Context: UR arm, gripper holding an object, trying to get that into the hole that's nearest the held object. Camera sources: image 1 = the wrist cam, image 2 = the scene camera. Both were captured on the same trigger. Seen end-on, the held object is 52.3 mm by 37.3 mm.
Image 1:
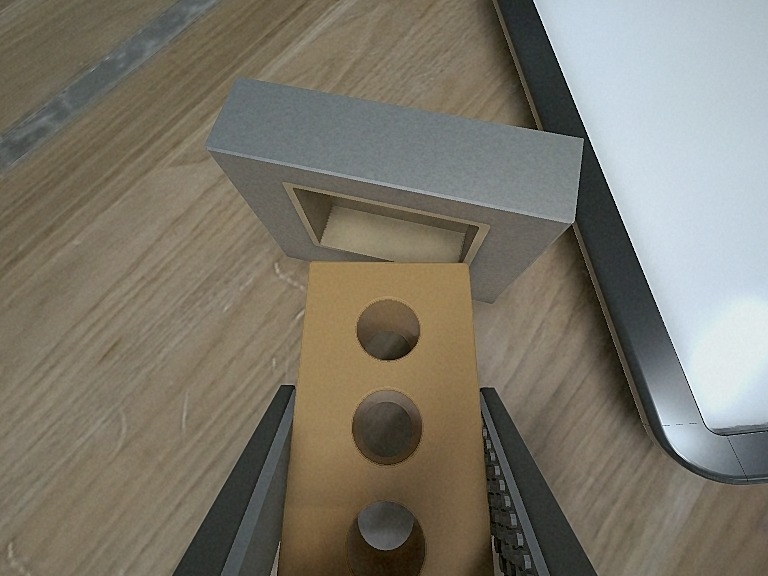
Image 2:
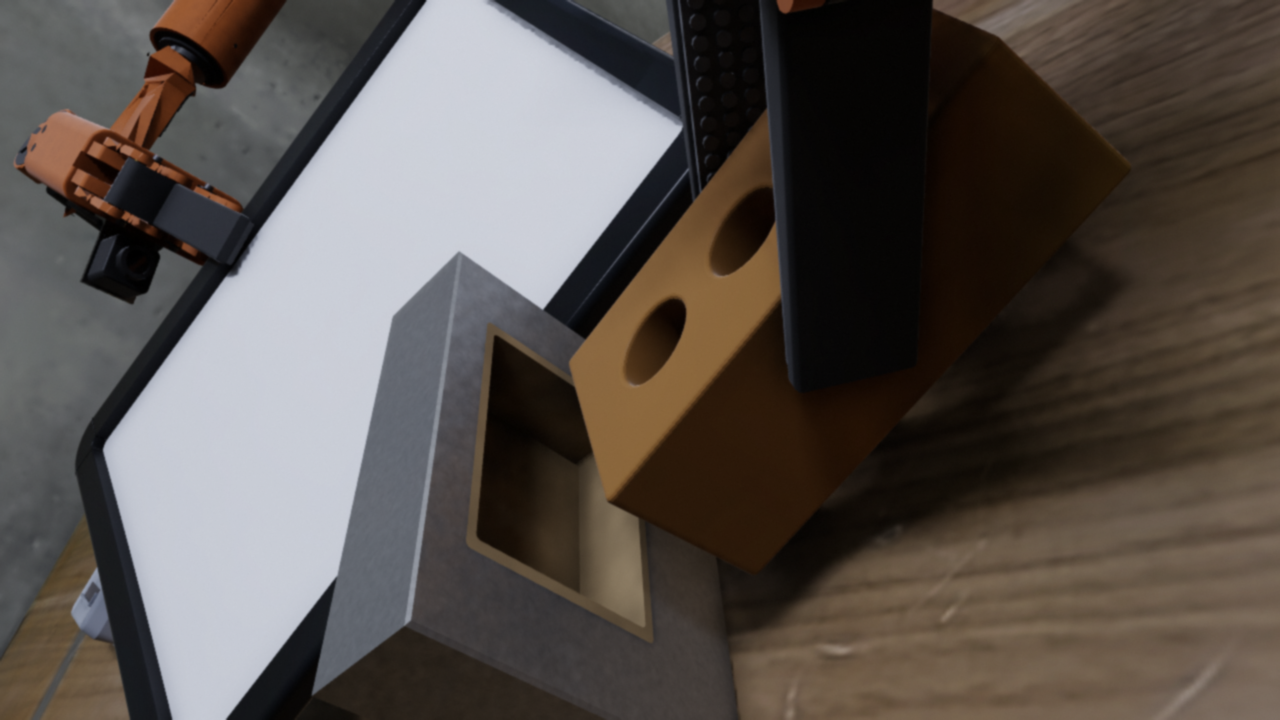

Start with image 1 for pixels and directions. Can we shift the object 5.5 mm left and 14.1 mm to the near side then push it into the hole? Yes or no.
No. Tilt the object's back end 13° left and 7° to the far side, pivoting on its leading end. Then make that move, and slide it straight in.
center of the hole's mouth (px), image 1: [385, 237]
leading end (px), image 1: [388, 283]
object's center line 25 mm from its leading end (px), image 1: [387, 349]
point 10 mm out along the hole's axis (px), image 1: [377, 263]
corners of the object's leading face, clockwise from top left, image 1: [309, 259], [469, 261], [450, 301], [326, 300]
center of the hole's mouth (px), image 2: [565, 473]
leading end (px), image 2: [654, 463]
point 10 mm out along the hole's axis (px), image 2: [599, 447]
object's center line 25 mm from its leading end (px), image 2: [729, 375]
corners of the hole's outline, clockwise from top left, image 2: [494, 333], [632, 425], [645, 629], [475, 538]
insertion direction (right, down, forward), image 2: [-0.70, 0.57, 0.44]
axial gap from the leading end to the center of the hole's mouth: 11.4 mm
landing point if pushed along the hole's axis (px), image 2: [617, 491]
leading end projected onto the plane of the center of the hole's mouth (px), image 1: [395, 256]
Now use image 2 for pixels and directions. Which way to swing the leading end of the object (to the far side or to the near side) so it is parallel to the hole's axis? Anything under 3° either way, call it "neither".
far side
